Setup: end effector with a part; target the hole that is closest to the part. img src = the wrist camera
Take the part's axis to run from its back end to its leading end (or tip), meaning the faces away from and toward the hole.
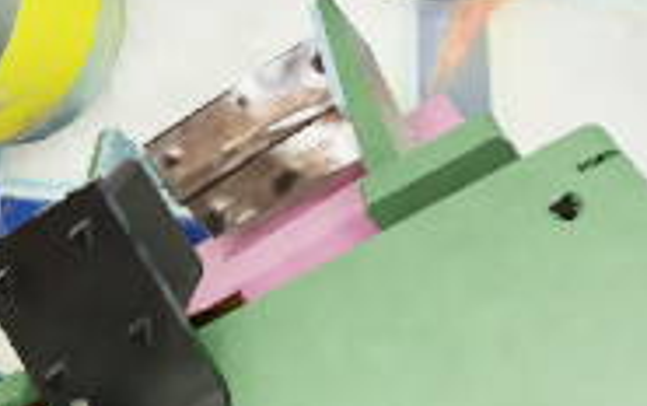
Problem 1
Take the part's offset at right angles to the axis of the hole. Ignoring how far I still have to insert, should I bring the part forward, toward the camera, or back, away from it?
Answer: I should bring it back.
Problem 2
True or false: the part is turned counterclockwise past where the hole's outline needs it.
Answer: False
